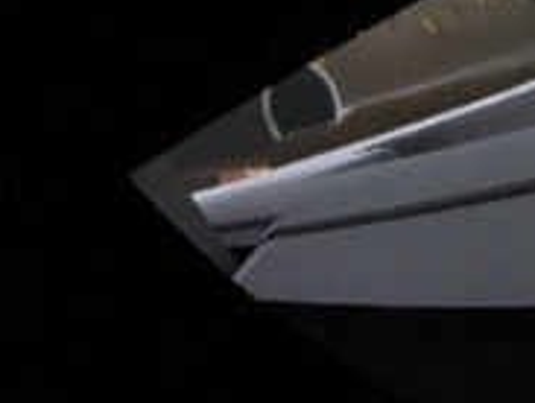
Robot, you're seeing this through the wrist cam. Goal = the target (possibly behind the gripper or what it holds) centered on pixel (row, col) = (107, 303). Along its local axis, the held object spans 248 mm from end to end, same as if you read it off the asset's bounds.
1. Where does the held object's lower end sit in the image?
(300, 172)
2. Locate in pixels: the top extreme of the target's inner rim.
(293, 66)
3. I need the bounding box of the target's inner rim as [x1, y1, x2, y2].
[270, 66, 334, 148]
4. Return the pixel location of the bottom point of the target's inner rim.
(313, 147)
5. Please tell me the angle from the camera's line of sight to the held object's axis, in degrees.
41.8
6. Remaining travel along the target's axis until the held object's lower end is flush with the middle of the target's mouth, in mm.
1.3 mm
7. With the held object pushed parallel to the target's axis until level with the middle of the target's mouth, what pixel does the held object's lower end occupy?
(294, 173)
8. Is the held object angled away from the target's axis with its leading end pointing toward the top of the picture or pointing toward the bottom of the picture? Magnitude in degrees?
0.5° up
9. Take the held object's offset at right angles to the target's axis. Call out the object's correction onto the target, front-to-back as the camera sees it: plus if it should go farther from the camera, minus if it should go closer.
+5.3 mm
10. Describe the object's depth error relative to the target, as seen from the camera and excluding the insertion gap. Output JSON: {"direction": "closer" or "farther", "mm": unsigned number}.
{"direction": "closer", "mm": 5.3}
